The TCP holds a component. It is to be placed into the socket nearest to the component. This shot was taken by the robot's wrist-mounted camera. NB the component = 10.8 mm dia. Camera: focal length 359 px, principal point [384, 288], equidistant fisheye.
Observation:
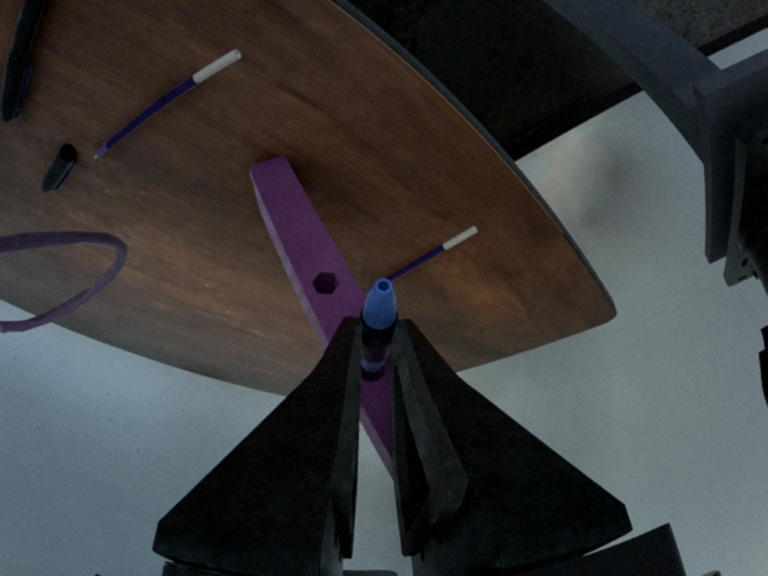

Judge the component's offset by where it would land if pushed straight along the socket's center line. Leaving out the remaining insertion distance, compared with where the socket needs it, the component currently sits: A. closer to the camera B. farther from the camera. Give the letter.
B
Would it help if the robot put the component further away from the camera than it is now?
No
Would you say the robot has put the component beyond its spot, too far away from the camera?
Yes
